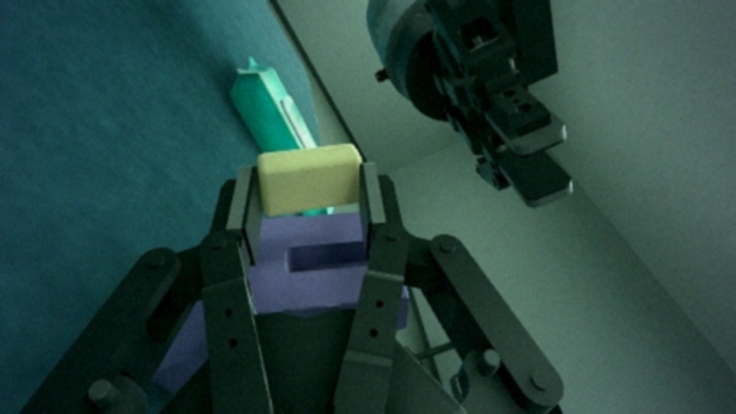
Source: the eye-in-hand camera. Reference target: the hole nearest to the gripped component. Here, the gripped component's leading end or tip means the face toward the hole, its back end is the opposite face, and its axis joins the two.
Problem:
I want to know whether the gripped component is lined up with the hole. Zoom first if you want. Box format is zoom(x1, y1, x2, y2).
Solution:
zoom(220, 120, 460, 360)
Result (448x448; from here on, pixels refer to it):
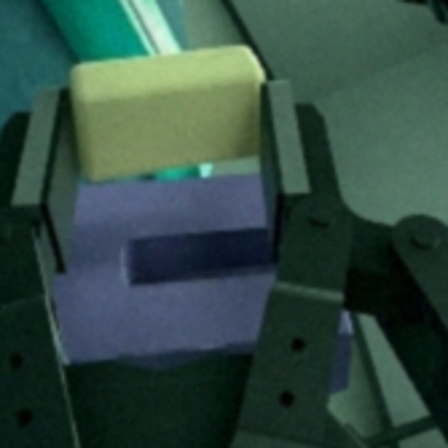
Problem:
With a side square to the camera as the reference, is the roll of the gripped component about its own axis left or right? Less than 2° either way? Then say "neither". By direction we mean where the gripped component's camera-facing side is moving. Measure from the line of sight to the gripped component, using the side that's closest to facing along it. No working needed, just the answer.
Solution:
right
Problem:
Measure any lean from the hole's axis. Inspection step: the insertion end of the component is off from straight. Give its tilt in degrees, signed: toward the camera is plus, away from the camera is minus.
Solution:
2°
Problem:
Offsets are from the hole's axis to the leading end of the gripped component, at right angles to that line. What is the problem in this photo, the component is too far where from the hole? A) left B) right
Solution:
A
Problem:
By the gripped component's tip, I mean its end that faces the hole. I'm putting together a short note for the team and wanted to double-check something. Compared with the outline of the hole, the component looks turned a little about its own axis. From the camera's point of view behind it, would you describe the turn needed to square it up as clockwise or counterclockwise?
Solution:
Clockwise
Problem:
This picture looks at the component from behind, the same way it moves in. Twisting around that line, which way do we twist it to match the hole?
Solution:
Clockwise.
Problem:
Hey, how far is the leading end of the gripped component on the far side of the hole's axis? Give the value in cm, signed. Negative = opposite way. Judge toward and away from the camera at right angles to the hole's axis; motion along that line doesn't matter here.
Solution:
0.62
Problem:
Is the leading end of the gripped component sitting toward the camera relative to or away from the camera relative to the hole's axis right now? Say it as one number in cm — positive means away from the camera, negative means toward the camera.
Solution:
0.62
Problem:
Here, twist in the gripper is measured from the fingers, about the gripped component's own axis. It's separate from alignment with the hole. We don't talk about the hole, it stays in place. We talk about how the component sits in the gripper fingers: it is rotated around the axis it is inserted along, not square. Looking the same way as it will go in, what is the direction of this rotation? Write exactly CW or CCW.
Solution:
CCW
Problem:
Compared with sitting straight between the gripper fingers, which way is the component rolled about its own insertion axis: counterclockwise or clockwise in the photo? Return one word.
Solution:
counterclockwise
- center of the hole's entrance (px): (208, 254)
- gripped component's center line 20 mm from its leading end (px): (164, 83)
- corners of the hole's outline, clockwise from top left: (122, 239), (289, 225), (299, 270), (119, 286)
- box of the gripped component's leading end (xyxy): [79, 128, 262, 187]
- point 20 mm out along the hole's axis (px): (204, 195)
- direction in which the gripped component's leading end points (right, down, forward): [-0.02, 0.82, 0.57]
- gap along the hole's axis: 2.84 cm
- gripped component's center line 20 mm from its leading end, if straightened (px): (163, 85)
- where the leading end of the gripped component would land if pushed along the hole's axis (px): (180, 241)
